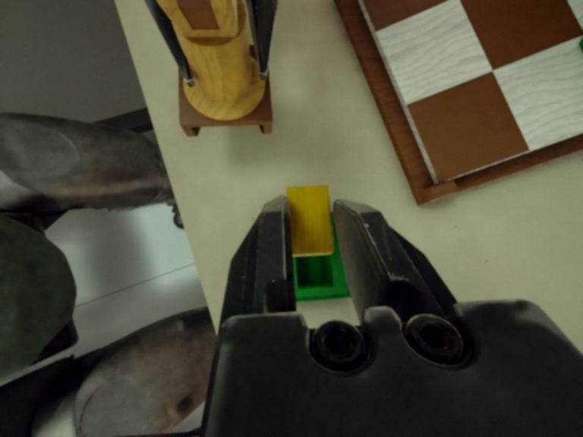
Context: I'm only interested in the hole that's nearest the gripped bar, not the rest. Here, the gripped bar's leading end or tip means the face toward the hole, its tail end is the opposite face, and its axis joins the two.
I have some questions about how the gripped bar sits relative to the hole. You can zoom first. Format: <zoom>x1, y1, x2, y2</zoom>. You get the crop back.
<zoom>230, 150, 420, 340</zoom>
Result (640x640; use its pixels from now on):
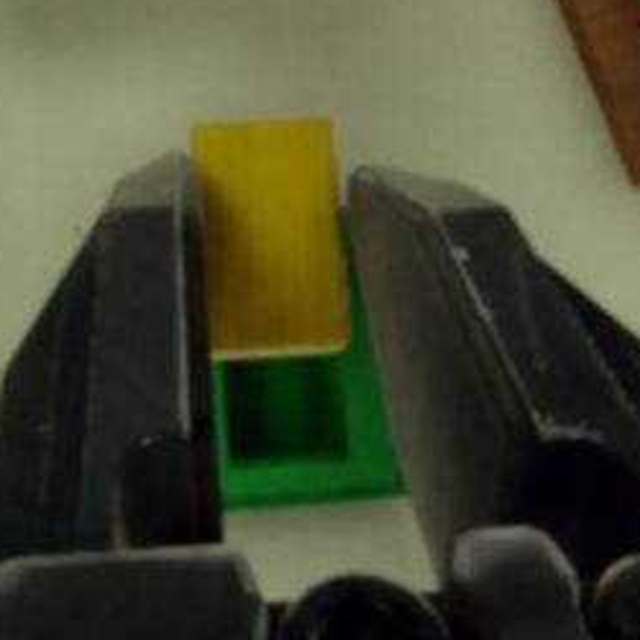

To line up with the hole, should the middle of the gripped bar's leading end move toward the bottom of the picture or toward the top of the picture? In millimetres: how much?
14.1 mm down

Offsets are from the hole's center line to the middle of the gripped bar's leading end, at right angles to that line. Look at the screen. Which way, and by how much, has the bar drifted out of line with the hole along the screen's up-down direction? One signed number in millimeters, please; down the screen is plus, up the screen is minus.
-14.1 mm

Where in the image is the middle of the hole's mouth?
[281, 368]

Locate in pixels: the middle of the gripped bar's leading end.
[263, 250]

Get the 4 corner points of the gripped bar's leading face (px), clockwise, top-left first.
[193, 152], [320, 145], [336, 352], [204, 359]

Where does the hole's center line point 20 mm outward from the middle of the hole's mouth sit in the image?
[306, 365]

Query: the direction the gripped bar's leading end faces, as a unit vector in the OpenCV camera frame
[0.01, 0.17, 0.99]

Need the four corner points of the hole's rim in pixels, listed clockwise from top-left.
[213, 276], [333, 268], [350, 461], [227, 471]

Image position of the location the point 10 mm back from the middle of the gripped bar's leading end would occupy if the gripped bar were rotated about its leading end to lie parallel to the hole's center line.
[275, 238]

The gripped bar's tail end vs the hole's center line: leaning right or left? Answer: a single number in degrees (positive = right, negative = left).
-5

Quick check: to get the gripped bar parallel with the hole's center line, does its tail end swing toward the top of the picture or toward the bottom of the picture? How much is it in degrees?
1° down

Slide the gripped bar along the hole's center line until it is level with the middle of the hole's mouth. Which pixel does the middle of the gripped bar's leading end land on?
[244, 270]

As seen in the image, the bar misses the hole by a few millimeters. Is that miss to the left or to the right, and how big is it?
To the left, 5.3 mm
